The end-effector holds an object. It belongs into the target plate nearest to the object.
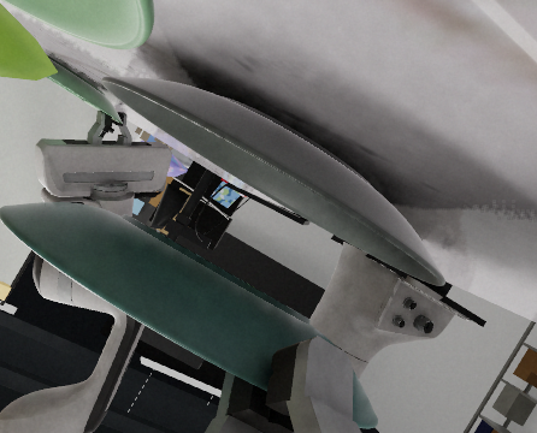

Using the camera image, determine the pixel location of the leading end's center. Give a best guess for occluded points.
(217, 266)

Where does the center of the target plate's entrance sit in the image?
(269, 187)

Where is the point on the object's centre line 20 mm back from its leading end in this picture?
(195, 305)

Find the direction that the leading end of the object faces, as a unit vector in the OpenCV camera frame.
[0.49, -0.86, 0.12]

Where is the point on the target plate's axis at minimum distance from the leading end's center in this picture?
(223, 264)

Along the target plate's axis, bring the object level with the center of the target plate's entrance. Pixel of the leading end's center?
(267, 183)

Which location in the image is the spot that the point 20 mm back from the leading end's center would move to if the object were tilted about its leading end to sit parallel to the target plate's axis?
(195, 303)

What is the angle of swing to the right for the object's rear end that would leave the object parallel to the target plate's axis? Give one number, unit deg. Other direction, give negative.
-1

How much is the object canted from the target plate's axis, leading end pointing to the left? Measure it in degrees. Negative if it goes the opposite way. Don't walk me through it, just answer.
1

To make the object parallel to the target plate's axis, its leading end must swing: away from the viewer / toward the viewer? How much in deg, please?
Toward, 8°

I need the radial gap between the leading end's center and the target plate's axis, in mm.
16.3 mm
